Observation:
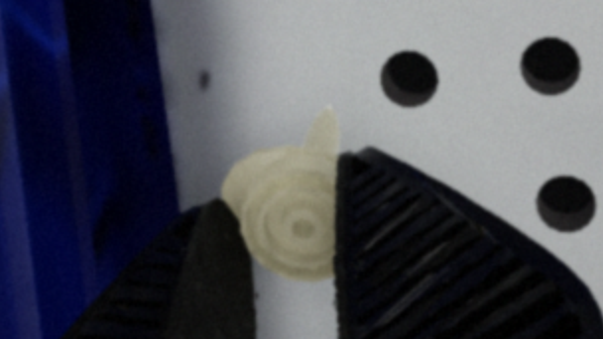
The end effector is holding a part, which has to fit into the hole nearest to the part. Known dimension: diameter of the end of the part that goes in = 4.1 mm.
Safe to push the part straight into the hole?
Not yet. Swing the part's tail end 4° to the left and 12° toward the top of the picture, pivoting on its leading end. Move the part 9 mm to the right. Then push it straight in.
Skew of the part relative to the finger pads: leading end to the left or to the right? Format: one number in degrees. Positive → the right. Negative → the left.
0
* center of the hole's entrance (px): (409, 79)
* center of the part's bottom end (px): (330, 104)
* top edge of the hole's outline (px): (409, 50)
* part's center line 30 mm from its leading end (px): (310, 196)
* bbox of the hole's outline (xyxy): [380, 51, 437, 107]
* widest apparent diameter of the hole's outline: 58 px
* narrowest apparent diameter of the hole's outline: 56 px
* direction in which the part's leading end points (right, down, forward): [0.14, -0.32, 0.94]
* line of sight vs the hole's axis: 13°
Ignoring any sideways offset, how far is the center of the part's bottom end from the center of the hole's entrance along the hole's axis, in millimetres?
Can't tell exactly when looking along the axis: about 17 to 42 mm. A side view would settle it.
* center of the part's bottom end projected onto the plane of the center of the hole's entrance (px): (355, 69)
